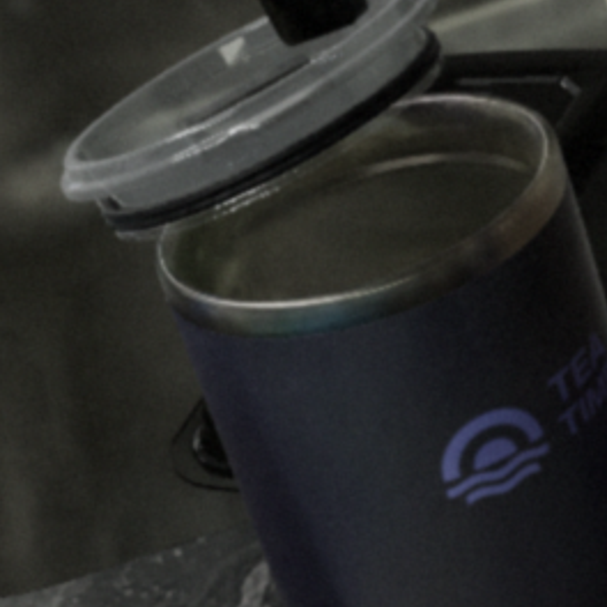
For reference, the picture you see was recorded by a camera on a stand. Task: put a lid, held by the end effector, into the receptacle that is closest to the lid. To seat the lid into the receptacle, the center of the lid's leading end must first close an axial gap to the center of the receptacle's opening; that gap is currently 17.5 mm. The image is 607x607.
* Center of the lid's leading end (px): (280, 146)
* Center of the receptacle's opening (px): (353, 194)
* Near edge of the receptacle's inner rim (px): (383, 276)
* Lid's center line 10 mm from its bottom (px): (258, 104)
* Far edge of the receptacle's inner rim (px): (327, 119)
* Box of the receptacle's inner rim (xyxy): [168, 98, 541, 297]
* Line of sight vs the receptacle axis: 65°
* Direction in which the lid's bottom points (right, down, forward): [0.46, 0.84, 0.29]
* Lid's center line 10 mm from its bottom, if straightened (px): (266, 104)
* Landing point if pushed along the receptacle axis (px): (305, 217)
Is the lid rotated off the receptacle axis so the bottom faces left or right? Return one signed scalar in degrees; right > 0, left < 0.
+10
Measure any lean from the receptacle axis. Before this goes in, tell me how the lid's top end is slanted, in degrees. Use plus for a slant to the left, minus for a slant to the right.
+10°
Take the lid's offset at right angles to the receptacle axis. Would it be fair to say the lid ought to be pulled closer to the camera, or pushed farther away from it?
pushed
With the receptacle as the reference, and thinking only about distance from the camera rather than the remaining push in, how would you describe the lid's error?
Closer to the camera than the target
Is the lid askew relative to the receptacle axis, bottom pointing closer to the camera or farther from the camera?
Closer
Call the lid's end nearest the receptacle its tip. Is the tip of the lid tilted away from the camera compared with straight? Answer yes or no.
no
